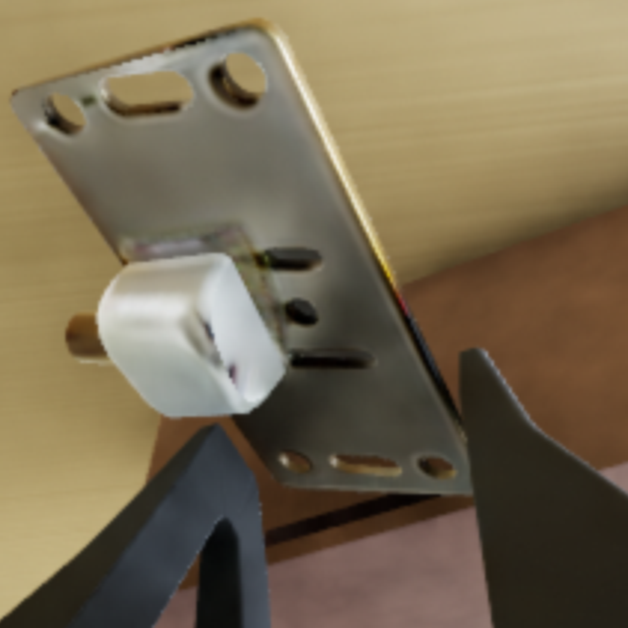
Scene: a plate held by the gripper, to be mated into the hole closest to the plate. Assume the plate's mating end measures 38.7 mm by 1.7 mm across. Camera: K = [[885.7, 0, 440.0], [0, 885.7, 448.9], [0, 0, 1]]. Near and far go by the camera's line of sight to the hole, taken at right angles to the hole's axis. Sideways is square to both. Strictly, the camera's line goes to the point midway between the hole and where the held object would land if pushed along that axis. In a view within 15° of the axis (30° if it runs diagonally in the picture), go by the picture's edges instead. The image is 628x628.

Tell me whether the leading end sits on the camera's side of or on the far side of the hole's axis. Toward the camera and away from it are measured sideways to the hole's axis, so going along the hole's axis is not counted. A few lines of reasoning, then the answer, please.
Leading end at (379, 490), hole at (368, 508)
Gap along the axis ≈ 10.0 mm
Pushed straight in, it lands at (404, 525)
Its miss has a component of 34.5 px towards the camera
Scale that way ≈ 4.23 px/mm
Offset = 34.5 / 4.23 = 8.2 mm
Answer: Camera's side
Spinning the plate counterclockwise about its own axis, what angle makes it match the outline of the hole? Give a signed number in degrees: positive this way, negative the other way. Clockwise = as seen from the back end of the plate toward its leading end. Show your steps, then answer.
Across its leading end, its midline runs from (285, 485) to (484, 496)
Matched to the hole, that would run from (276, 516) to (488, 463)
So it's rolled about 21° clockwise
Answer: 21
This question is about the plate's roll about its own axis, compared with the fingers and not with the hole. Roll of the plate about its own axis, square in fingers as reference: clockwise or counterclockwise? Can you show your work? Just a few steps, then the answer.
Across its leading end, its midline runs from (285, 485) to (484, 496)
Square in the fingers, that would run from (275, 520) to (487, 459)
So it's rolled about 23° clockwise
Answer: Clockwise
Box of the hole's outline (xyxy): [264, 467, 479, 548]
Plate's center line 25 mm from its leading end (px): (316, 380)
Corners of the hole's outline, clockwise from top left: (265, 530), (477, 467), (479, 484), (264, 548)
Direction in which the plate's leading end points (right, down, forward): [0.30, 0.65, 0.70]
